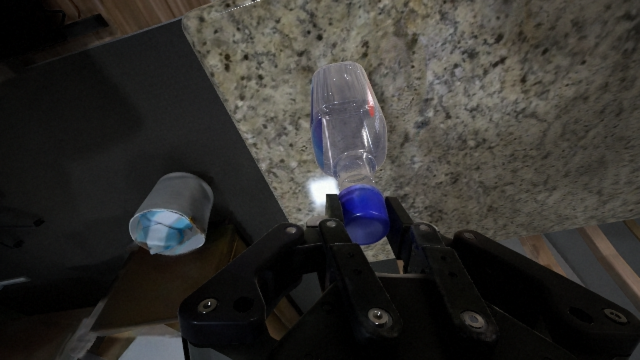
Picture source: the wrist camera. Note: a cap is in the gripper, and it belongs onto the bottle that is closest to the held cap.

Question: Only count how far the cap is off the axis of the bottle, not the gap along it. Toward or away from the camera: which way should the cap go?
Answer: Away from the camera
